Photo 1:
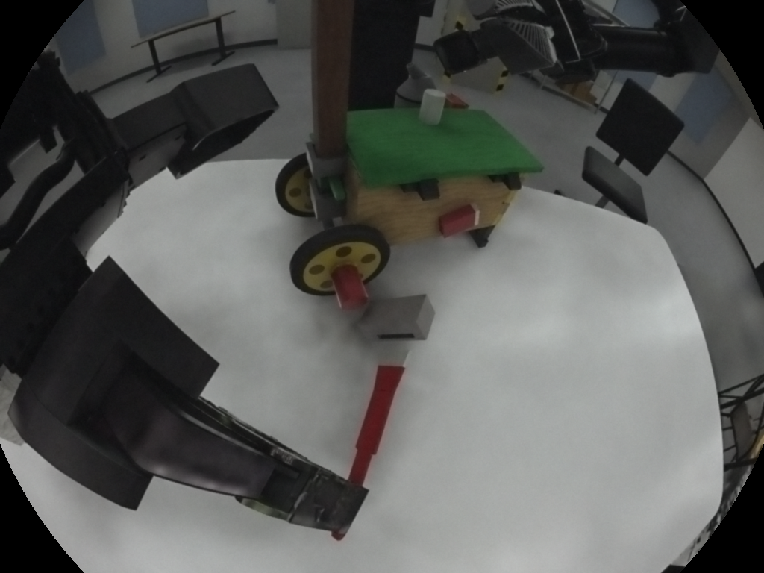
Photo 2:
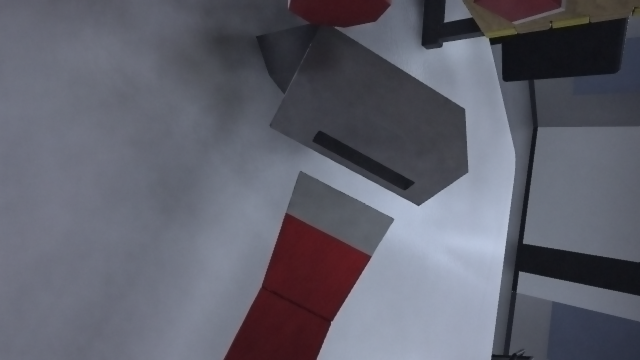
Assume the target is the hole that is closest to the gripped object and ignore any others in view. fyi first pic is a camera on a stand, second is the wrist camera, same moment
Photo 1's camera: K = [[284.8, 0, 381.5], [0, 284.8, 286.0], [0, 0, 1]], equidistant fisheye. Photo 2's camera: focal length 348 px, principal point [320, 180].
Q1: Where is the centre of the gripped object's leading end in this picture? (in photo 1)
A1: [395, 350]
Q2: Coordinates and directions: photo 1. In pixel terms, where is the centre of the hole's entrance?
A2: [395, 336]
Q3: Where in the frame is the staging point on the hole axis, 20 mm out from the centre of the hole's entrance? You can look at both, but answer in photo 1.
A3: [385, 358]
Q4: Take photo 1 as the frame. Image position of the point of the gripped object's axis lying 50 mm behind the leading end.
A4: [375, 419]
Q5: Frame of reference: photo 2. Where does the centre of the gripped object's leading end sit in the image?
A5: [346, 196]
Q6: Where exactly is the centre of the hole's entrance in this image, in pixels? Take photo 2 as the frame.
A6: [364, 162]
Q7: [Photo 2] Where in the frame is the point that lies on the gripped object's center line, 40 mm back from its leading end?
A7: [275, 348]
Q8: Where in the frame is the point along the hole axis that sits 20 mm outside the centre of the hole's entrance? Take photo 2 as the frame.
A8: [351, 224]
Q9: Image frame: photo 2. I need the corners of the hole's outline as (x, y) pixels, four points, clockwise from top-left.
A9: [319, 129], [415, 182], [404, 191], [311, 140]
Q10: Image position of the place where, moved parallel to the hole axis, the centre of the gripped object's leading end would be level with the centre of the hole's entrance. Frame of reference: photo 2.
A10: [351, 175]
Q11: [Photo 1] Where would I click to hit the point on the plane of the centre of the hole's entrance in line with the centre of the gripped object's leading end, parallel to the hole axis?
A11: [399, 342]
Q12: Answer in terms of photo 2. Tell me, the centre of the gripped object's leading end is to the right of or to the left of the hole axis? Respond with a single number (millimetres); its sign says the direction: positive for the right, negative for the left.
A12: -3
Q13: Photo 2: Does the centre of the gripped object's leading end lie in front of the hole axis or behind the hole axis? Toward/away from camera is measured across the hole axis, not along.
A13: behind
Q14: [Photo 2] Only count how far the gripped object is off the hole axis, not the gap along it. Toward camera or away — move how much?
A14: 6 mm toward the camera.
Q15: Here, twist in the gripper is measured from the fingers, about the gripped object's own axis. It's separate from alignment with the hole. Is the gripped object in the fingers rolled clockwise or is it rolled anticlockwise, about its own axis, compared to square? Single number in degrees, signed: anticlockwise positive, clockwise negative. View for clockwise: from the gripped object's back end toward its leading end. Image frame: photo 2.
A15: +8
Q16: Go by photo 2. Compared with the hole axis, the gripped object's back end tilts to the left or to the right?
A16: left
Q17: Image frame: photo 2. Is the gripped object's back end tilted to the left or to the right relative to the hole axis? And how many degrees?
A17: left, 11 deg
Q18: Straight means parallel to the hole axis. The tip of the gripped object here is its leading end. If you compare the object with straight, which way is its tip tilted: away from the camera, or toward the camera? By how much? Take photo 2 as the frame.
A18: Toward the camera, 13 degrees
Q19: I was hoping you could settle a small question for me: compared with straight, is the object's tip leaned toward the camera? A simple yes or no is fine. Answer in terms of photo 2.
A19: Yes
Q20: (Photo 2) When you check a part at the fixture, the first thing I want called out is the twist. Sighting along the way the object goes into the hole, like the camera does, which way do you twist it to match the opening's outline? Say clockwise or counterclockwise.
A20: clockwise
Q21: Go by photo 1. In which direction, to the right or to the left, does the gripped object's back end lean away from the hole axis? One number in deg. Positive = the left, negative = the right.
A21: -6
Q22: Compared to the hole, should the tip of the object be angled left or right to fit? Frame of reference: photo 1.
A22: Right.
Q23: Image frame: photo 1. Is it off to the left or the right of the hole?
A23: right
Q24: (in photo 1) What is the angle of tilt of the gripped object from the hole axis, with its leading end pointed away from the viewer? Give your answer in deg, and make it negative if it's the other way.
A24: -16
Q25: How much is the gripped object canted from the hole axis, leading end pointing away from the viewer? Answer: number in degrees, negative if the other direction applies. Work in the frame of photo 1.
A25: -16
